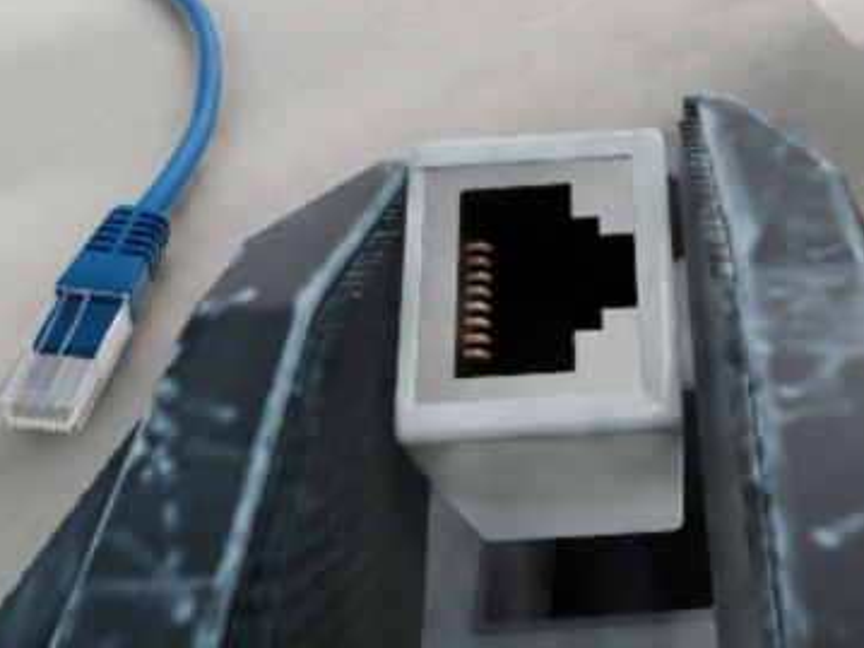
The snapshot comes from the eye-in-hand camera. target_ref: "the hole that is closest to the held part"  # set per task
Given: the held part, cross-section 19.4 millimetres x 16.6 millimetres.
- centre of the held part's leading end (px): (580, 418)
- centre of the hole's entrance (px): (605, 496)
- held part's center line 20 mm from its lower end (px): (558, 347)
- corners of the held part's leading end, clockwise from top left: (486, 315), (668, 305), (683, 531), (482, 543)
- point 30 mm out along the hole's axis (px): (531, 243)
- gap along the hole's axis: 7.2 mm
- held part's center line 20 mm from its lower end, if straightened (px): (530, 247)
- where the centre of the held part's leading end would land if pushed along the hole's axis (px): (595, 470)
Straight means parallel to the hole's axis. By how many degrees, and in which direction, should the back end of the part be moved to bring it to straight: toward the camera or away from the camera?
27°, away from the camera
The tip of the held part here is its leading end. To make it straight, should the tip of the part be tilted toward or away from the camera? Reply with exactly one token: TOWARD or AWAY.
TOWARD
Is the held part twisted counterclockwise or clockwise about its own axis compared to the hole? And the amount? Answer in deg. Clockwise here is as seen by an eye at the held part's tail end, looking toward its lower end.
counterclockwise, 2°
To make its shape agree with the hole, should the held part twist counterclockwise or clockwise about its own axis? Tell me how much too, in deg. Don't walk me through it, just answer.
clockwise, 2°
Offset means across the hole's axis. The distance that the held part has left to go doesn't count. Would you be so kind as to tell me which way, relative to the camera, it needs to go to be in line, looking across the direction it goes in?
Toward the camera
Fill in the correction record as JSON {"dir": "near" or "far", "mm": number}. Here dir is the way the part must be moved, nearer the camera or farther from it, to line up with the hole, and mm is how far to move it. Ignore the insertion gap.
{"dir": "near", "mm": 3.0}
